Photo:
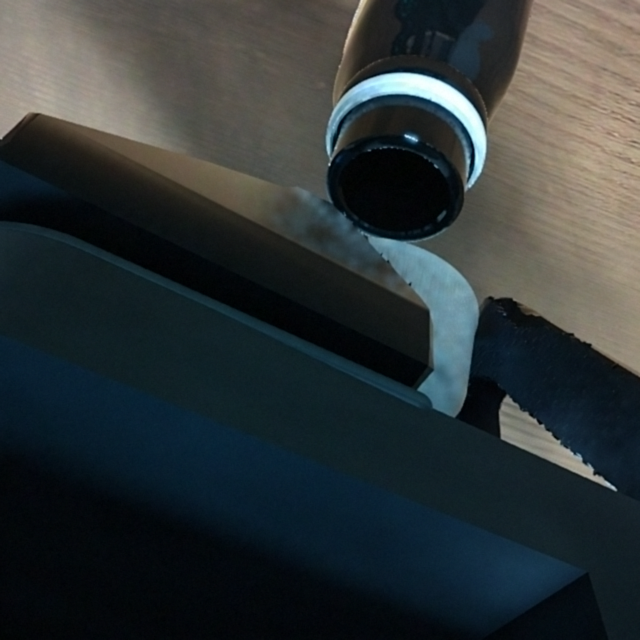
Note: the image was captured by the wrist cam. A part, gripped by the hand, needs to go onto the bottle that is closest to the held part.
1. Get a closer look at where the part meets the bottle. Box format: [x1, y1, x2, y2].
[220, 110, 560, 450]
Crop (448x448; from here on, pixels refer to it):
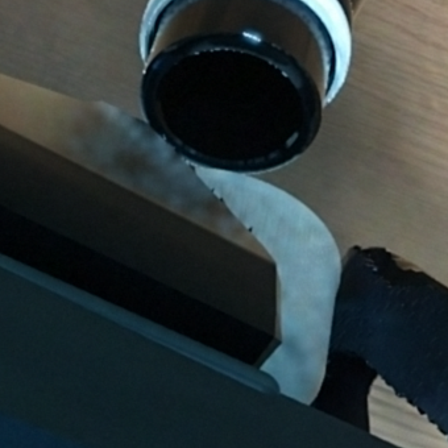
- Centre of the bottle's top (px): (228, 111)
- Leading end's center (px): (212, 257)
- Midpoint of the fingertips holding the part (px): (222, 213)
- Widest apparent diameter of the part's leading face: 253 px
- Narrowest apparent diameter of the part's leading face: 161 px
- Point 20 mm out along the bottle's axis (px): (201, 223)
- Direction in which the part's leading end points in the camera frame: [0.23, -0.77, 0.60]
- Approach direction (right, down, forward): [0.22, -0.77, 0.59]

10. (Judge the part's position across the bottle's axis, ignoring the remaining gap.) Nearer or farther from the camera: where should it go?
nearer

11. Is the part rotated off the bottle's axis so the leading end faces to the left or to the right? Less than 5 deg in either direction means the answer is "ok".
ok
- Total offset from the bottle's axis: 2.9 mm
